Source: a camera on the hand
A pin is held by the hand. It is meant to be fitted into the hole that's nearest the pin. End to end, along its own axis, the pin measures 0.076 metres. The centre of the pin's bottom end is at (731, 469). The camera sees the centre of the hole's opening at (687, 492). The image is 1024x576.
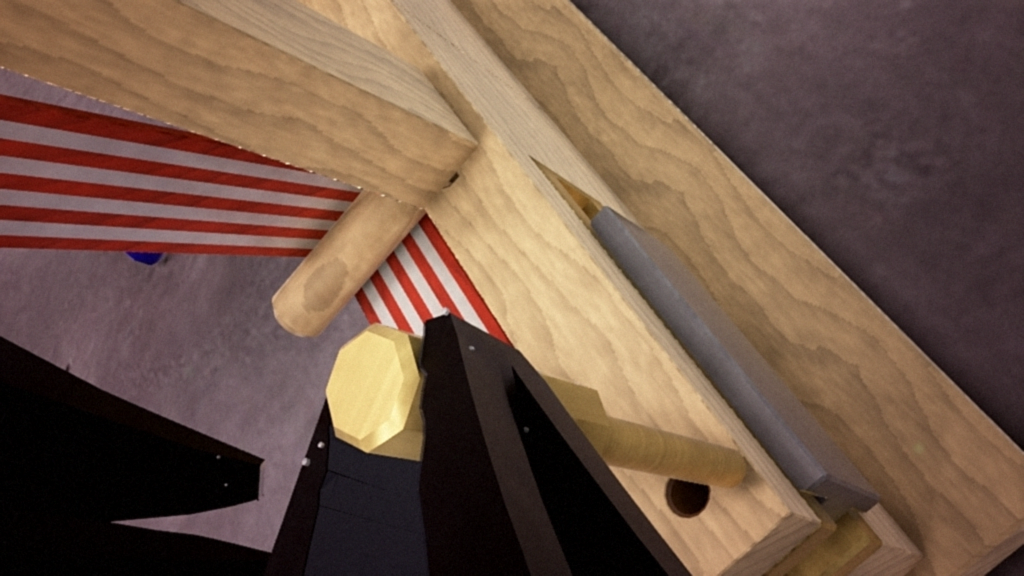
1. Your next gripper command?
Swing the pin's back end 3° toward the top of the picture, pivoting on its leading end. Move the pin 5.5 mm toward the bottom of the picture and 6.9 mm further from the camera. Then slide it straight in.
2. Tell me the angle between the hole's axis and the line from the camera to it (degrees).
29
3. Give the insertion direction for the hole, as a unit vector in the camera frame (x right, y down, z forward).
[0.60, 0.29, 0.74]
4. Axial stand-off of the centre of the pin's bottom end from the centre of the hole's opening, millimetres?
1.7 mm
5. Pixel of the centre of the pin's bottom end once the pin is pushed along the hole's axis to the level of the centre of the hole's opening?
(736, 471)
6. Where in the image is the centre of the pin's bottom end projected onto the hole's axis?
(681, 490)
